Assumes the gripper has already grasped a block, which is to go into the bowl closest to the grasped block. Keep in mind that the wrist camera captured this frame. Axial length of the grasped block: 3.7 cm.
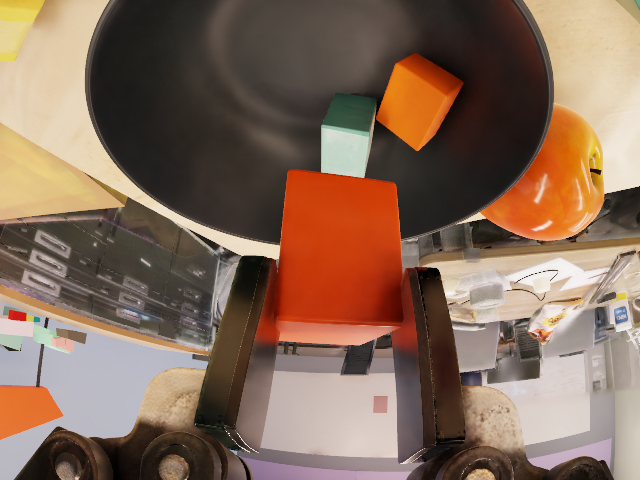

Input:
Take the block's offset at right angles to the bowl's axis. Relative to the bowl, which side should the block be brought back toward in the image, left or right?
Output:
Left
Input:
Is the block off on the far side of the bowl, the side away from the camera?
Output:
No
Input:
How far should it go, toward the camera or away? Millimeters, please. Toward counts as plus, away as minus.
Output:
-10.6 mm
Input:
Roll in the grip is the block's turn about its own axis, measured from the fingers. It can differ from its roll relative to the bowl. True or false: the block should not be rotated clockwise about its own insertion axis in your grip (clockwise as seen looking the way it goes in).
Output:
True
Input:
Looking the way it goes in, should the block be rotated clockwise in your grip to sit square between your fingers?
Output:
No
